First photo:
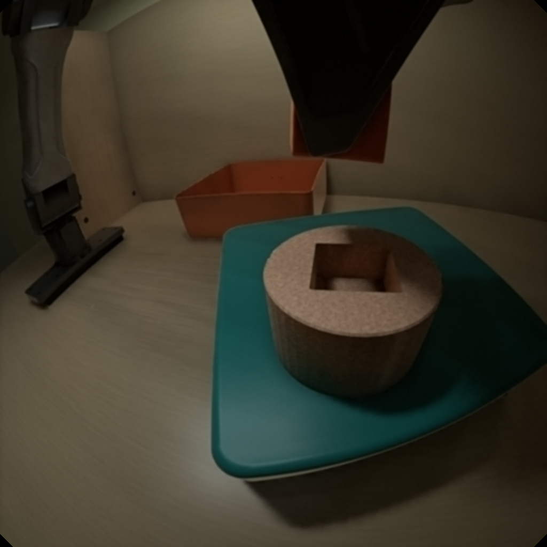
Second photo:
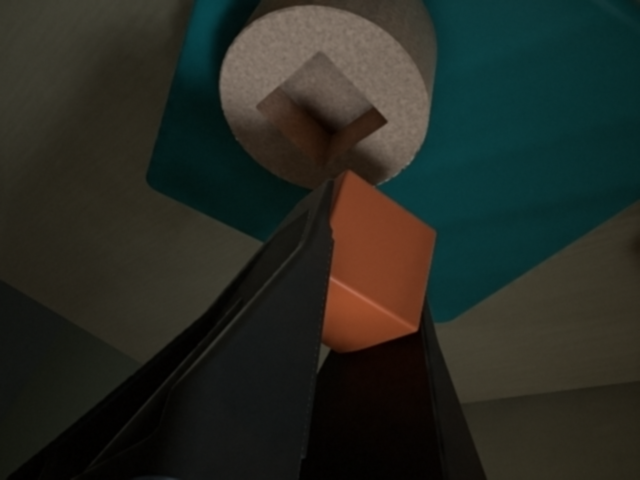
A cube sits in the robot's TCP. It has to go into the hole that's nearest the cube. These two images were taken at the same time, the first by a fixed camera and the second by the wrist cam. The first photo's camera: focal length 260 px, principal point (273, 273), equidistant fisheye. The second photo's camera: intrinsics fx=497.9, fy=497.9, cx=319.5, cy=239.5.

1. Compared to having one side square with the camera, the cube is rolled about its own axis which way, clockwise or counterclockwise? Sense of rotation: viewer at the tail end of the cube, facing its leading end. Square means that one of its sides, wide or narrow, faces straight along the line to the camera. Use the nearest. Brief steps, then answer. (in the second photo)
Across its leading end, its midline runs from (315, 193) to (400, 250)
Square to the camera, that would run from (306, 207) to (411, 239)
So it's rolled about 27° clockwise
Answer: Clockwise

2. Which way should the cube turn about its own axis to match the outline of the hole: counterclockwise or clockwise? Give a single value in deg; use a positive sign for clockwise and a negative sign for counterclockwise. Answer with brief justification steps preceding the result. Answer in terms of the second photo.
Across its leading end, its midline runs from (315, 193) to (400, 250)
Matched to the hole, that would run from (320, 190) to (393, 253)
So it's rolled about 9° counterclockwise
Answer: +9

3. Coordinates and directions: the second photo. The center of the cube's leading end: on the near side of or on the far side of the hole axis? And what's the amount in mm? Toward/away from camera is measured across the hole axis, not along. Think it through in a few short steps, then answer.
The second photo: leading end at (359, 223), hole at (320, 114)
The first photo: leading end at (332, 152), hole at (354, 264)
Let g be the gap along the axis, d the offset away from the second photo's camera, and s the offset to the right in the second photo
s ≈ 19.7 mm
In the second photo it looks 22.7 mm out along the axis: 0.59 g + 0.8 d - 0.08 s = 22.7
In the first photo it looks -9.8 mm across the axis (right is positive): 0.78 d - 0.63 s = -9.8
Solving: g = 36.6 mm, d = 3.3 mm
Answer: Far side, 3.3 mm

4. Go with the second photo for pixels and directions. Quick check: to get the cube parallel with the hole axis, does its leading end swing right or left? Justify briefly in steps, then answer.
Leading end at (359, 223)
20 mm back along its center line: (340, 285)
If it were straight, that would be at (345, 281)
The difference has a component of 3.6 px left
At about 4.08 px/mm, that's 3.6 / 4.08 = 0.9 mm
Its tail end leans asin(0.9 / 20) = 3° that way, so its leading end points right
Answer: Left

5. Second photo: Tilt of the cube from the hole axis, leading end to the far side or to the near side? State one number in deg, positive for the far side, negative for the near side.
-6

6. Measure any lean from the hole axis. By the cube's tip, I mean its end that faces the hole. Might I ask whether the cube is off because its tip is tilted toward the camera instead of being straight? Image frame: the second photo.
Yes

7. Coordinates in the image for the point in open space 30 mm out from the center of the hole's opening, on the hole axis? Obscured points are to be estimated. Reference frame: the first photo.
(358, 183)

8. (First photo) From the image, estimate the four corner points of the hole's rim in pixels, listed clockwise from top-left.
(315, 242), (388, 245), (403, 293), (308, 289)

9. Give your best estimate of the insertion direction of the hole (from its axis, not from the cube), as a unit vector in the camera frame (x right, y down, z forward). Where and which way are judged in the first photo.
[0.11, 0.81, 0.58]

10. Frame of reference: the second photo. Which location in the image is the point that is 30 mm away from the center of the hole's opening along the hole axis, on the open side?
(296, 177)

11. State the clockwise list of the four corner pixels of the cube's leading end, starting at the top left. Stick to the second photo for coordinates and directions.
(287, 216), (348, 166), (438, 230), (367, 267)

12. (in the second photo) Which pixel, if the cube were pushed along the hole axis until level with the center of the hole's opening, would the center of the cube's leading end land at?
(378, 140)

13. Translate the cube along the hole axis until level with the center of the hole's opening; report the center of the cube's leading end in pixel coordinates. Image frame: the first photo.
(333, 239)
